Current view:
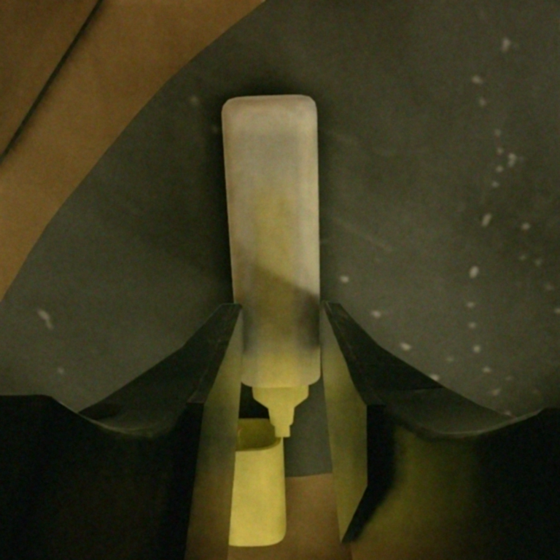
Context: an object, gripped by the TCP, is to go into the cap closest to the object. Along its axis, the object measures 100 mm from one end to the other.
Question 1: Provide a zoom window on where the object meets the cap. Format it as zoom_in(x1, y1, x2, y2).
zoom_in(200, 300, 410, 510)
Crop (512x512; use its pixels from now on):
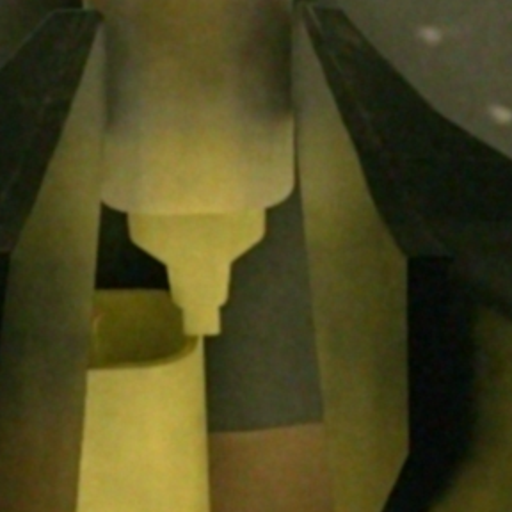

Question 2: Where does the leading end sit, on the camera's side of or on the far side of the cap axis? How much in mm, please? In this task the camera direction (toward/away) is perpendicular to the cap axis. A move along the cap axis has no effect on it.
3.8 mm to the camera's side

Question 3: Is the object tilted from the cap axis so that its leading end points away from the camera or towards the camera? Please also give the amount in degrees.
1.0 degrees towards

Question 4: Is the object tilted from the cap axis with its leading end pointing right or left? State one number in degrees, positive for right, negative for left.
-0.5

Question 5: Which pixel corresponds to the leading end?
[201, 331]

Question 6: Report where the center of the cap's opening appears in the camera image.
[110, 327]

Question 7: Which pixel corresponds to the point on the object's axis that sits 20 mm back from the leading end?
[196, 198]

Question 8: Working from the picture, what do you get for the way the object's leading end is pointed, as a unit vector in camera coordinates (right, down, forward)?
[0.03, 0.92, 0.39]

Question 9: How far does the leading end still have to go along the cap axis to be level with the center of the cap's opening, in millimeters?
1.3 mm

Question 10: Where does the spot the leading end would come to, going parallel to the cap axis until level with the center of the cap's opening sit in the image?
[201, 339]
